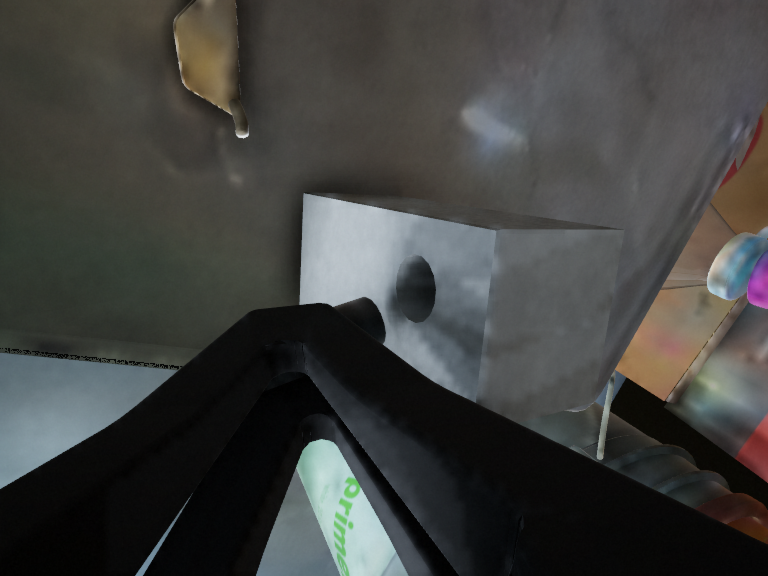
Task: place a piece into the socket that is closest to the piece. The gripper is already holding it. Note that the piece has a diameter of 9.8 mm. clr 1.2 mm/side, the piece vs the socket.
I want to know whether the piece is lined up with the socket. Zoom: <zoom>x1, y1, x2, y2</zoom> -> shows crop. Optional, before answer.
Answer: <zoom>300, 210, 540, 450</zoom>
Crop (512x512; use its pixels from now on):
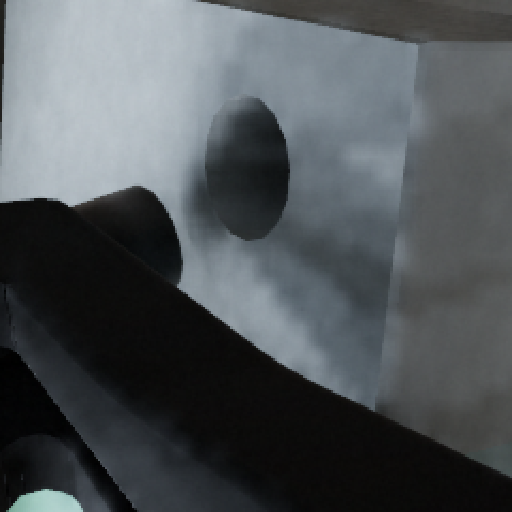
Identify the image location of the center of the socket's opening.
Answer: (244, 167)
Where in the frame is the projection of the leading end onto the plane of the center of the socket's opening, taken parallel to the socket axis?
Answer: (204, 231)
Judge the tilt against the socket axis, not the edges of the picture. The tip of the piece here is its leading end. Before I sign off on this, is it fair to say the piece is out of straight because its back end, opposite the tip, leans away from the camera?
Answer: Yes
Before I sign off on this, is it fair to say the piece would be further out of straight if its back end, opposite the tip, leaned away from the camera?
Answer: Yes
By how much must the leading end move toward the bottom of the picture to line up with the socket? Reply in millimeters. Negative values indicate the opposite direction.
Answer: -5
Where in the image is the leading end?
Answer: (157, 236)
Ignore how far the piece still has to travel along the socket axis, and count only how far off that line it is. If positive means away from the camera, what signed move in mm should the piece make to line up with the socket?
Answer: -7 mm
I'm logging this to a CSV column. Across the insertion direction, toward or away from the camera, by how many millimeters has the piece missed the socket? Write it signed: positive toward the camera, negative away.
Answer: -7
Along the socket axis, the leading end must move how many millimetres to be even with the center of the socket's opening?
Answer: 5 mm
